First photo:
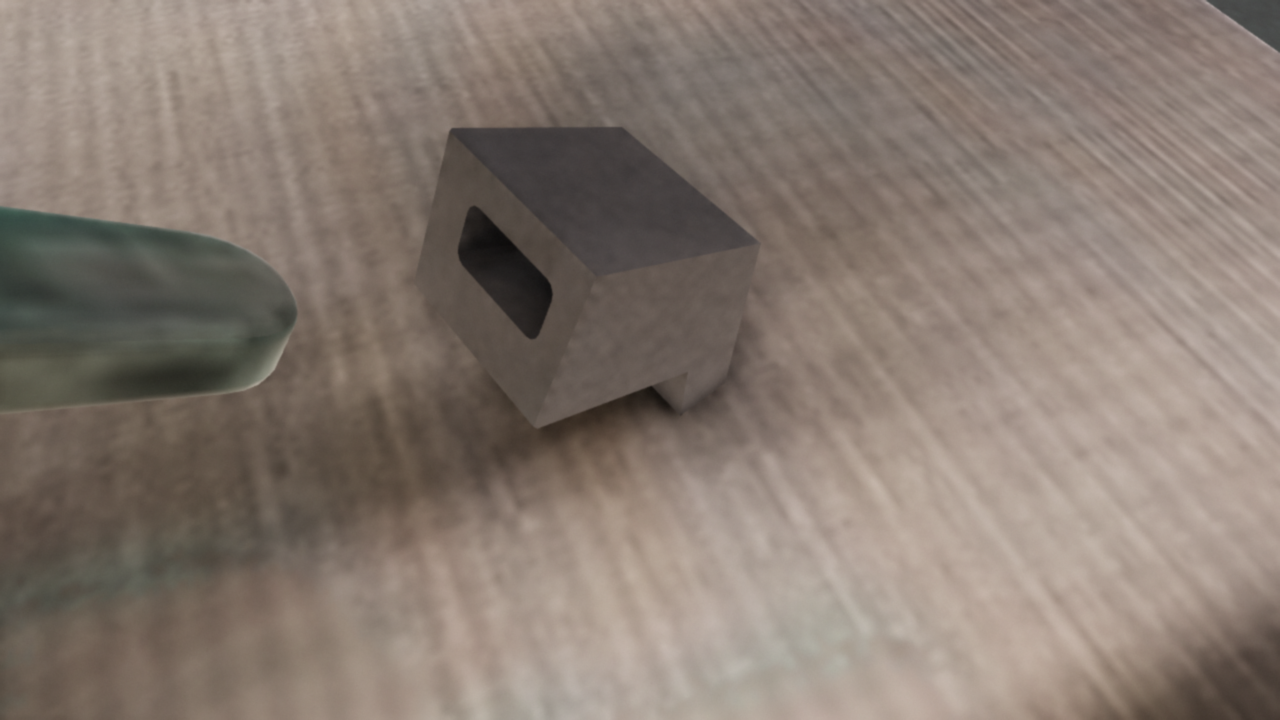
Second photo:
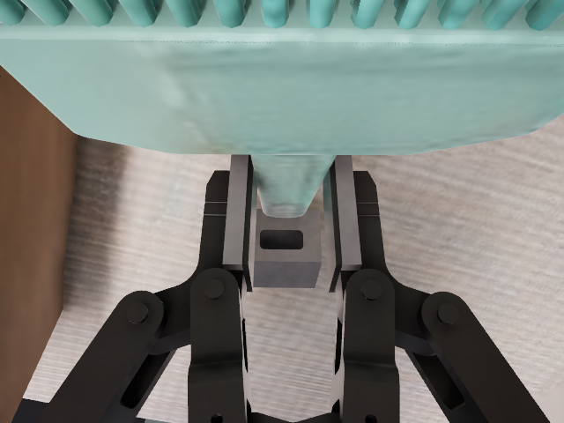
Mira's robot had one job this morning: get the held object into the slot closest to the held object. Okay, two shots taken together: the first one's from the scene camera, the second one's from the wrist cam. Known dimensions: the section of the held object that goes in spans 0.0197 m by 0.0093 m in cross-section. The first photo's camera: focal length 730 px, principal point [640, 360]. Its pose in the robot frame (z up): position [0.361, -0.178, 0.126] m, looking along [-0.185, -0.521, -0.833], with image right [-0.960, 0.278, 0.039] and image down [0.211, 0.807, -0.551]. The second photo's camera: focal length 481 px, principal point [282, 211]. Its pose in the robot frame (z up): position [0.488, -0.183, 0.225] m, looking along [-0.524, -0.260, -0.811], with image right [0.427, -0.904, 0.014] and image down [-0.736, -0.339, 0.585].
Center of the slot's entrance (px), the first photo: [502, 271]
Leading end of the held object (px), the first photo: [279, 311]
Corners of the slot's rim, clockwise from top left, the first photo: [470, 199], [556, 288], [534, 345], [455, 257]
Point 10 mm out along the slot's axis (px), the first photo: [440, 282]
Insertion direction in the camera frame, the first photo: [0.68, -0.23, 0.70]
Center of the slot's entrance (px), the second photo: [281, 239]
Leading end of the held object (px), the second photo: [284, 208]
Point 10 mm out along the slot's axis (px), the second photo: [282, 230]
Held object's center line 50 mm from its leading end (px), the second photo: [289, 171]
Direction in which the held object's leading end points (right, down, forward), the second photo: [-0.03, 0.22, 0.97]
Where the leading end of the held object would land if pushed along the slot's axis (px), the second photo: [281, 239]
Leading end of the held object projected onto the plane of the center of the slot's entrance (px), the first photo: [502, 272]
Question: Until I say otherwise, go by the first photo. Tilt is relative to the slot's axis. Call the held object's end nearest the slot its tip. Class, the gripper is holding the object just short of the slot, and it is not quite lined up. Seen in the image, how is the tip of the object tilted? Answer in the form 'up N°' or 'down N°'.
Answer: down 11°
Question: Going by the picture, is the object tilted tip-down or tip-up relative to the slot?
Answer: tip-down
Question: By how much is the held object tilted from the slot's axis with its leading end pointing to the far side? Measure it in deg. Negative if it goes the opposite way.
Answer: 11
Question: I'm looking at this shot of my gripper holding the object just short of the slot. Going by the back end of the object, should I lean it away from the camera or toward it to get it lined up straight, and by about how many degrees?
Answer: Away from the camera, 11°
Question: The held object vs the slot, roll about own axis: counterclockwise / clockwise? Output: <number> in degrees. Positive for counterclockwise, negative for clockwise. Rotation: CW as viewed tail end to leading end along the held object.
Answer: 0
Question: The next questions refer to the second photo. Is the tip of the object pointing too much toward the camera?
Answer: No
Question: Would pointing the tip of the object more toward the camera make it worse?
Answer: No
